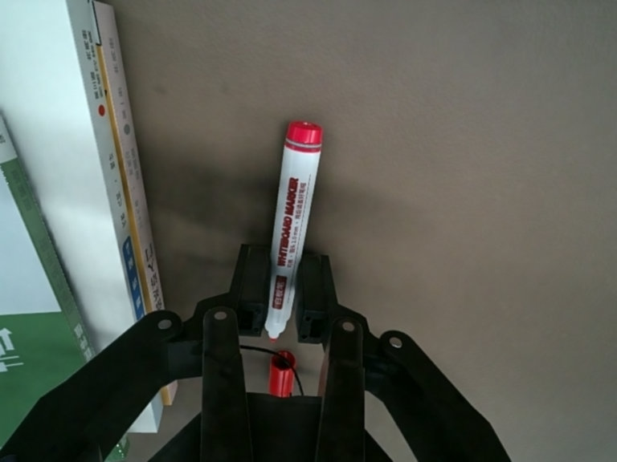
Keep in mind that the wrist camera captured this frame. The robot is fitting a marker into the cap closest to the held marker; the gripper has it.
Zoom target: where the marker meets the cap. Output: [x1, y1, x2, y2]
[210, 300, 320, 410]
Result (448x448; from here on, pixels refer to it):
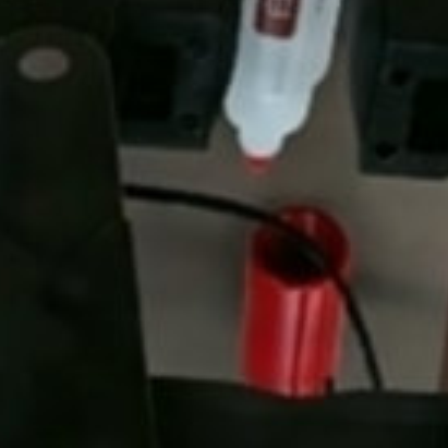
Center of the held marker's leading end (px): (256, 166)
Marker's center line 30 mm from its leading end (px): (278, 27)
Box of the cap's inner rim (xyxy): [257, 212, 341, 281]
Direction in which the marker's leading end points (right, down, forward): [-0.16, 0.86, 0.49]
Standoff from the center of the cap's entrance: 14.9 mm
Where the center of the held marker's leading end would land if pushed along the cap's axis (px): (252, 231)

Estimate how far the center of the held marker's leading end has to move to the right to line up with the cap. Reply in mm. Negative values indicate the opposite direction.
8.0

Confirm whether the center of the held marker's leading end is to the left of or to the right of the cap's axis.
Left

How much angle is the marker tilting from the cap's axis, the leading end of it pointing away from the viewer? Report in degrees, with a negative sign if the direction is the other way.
1.8

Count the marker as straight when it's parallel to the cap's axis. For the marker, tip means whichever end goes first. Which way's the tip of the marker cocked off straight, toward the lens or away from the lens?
Away

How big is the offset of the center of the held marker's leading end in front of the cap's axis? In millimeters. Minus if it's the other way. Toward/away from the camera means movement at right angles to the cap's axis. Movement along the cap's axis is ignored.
-2.3

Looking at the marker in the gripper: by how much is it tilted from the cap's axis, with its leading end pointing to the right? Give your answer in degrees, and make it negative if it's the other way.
-3.5
